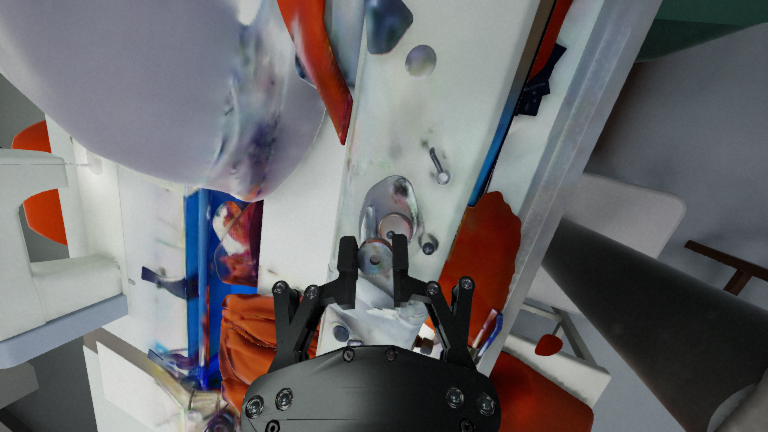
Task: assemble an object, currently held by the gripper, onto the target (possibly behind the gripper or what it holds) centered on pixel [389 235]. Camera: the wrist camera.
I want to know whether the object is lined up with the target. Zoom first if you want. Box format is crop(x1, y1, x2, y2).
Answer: crop(330, 210, 430, 310)
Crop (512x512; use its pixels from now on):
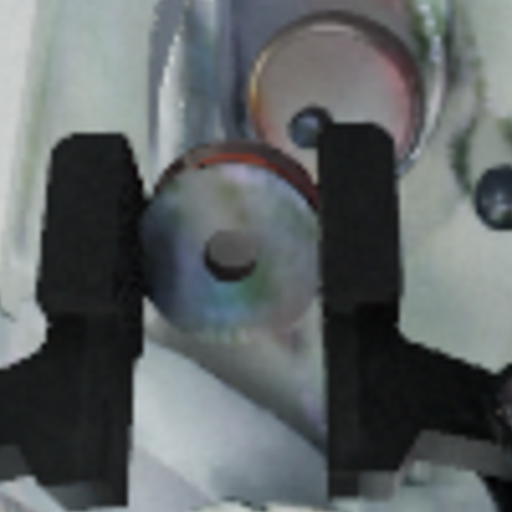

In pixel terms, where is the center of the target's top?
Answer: (306, 132)

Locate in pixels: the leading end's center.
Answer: (236, 226)

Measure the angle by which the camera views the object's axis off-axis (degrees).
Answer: 23

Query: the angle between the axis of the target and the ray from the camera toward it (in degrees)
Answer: 23

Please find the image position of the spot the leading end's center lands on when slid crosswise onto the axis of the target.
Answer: (237, 208)

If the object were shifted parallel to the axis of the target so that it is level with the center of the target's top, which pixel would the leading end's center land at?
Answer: (304, 147)

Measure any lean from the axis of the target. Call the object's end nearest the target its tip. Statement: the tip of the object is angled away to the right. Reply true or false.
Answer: false

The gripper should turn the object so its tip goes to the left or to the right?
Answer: So the tip goes to the right.

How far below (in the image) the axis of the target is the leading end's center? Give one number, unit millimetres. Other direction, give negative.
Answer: 2

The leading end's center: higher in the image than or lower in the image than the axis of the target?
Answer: Lower
